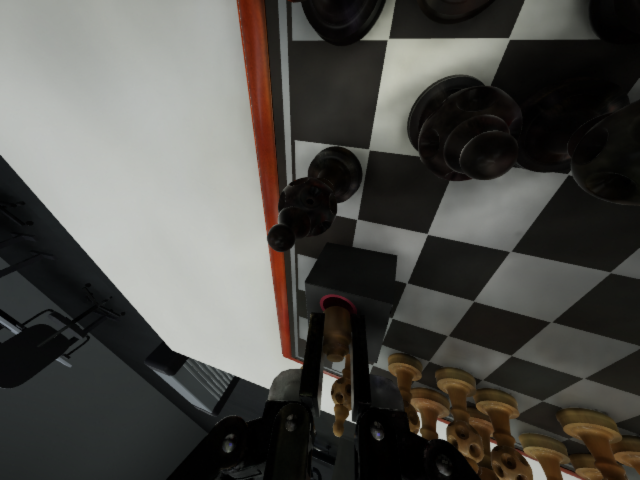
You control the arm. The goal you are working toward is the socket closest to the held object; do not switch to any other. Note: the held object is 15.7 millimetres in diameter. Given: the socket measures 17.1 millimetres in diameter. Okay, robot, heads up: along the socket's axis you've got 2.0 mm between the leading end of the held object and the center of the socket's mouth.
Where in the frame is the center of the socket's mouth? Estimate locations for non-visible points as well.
[337, 308]
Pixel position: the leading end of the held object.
[336, 313]
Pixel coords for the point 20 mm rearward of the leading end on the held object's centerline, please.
[335, 351]
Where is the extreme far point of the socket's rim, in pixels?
[334, 317]
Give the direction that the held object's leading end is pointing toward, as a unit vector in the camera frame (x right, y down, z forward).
[0.09, -0.57, 0.81]
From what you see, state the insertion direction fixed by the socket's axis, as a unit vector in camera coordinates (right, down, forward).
[0.33, -0.54, 0.77]
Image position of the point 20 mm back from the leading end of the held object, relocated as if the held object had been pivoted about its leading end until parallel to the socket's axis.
[324, 348]
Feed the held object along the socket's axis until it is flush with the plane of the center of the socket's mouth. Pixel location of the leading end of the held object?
[337, 310]
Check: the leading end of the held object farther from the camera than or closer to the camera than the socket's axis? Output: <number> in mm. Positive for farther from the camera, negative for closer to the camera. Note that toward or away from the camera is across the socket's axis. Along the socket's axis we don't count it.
2.3
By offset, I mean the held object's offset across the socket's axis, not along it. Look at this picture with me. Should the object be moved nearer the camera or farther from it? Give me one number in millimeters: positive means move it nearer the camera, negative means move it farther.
+2.3 mm
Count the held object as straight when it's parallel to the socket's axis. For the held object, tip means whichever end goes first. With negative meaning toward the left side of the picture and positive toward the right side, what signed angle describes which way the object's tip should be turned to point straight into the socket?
+14°
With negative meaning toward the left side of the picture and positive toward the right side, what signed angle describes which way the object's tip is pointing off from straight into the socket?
-14°
